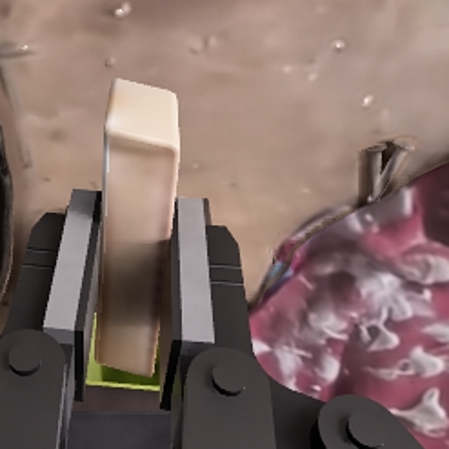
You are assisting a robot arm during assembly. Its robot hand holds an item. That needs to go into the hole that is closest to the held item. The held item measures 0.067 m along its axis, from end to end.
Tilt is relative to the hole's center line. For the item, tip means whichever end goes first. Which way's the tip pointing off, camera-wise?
Away from the camera.
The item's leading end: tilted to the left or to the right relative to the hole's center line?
left
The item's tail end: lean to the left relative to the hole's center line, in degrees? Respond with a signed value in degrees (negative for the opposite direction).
-8
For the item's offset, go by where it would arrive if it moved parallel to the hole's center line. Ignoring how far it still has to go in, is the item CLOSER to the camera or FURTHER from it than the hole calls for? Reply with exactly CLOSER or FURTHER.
CLOSER
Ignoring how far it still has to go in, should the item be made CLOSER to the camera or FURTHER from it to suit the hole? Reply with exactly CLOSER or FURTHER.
FURTHER
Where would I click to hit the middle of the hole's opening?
[125, 348]
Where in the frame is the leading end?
[126, 343]
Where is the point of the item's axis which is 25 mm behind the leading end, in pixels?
[133, 273]
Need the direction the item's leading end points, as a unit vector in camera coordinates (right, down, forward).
[-0.02, 0.77, 0.64]
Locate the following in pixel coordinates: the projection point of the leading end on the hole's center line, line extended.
[123, 338]
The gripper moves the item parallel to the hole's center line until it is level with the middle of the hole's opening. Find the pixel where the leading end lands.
[127, 353]
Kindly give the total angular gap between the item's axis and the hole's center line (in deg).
13
